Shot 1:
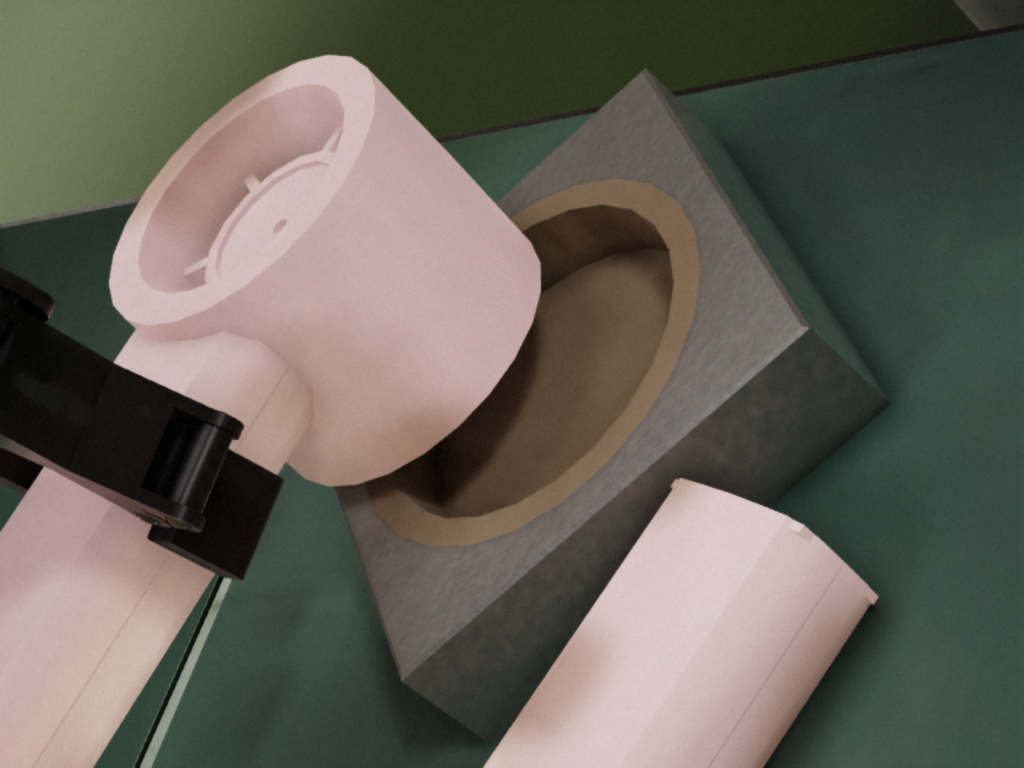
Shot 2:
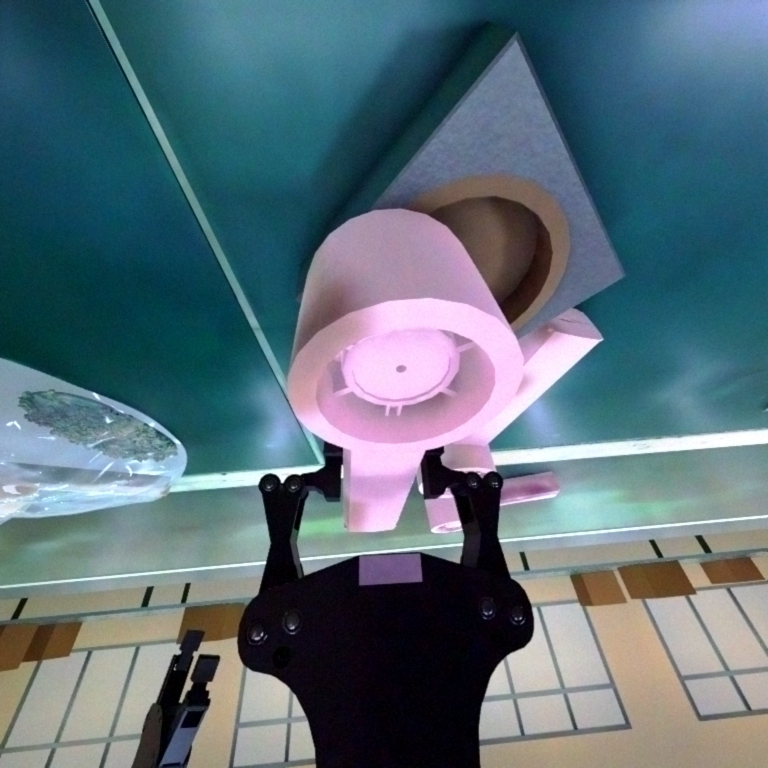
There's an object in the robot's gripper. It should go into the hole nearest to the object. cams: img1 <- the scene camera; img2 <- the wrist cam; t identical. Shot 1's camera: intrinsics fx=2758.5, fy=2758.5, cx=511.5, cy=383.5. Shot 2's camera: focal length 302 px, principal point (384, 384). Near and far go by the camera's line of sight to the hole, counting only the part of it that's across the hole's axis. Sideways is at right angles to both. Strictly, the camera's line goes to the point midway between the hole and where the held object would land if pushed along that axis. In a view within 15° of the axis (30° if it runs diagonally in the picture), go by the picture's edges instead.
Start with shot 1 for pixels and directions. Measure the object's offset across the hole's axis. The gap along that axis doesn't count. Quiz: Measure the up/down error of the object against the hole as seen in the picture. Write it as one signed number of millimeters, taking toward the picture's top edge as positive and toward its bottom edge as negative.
-12.5 mm
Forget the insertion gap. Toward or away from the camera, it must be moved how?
Toward the camera
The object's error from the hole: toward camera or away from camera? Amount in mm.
Away from camera, 24.8 mm.
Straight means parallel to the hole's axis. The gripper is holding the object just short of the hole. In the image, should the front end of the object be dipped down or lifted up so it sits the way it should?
up
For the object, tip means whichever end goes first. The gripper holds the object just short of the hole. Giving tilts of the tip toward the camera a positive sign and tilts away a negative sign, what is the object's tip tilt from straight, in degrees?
+2.4°
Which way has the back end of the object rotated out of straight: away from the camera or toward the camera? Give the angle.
Away from the camera, 2.4°
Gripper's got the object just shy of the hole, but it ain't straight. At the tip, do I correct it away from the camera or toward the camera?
Away
